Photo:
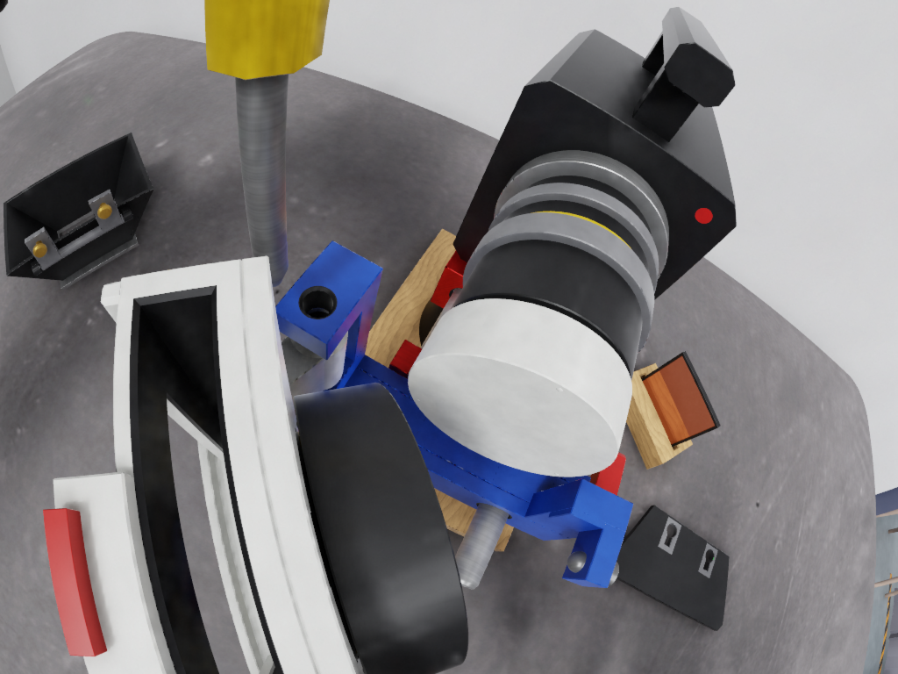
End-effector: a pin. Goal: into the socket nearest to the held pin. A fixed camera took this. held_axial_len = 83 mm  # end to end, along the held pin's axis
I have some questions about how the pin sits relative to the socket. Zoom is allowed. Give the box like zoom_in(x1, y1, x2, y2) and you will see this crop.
zoom_in(170, 160, 390, 380)
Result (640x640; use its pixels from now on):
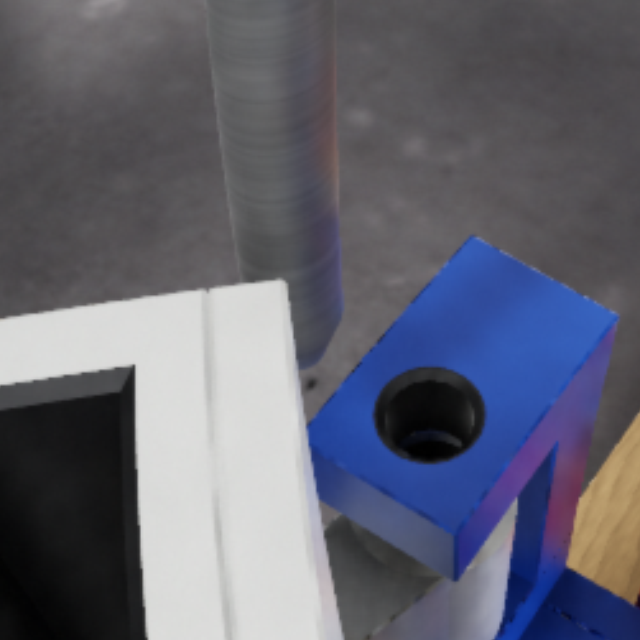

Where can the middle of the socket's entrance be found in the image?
[429, 414]

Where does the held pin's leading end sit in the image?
[299, 348]

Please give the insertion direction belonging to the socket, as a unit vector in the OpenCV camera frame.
[-0.27, 0.46, 0.85]

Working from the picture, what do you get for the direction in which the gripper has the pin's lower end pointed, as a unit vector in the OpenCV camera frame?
[-0.28, 0.44, 0.85]

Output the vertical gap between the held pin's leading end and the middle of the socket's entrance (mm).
12

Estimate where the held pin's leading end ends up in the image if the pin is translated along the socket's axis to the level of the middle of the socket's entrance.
[311, 430]

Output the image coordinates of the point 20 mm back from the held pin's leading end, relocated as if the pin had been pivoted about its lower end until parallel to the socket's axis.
[277, 159]

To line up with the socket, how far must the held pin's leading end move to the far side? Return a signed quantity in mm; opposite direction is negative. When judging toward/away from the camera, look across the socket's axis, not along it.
1

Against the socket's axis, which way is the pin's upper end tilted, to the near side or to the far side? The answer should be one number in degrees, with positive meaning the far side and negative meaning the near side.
-1

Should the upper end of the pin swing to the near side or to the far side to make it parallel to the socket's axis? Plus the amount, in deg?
1 degree to the far side
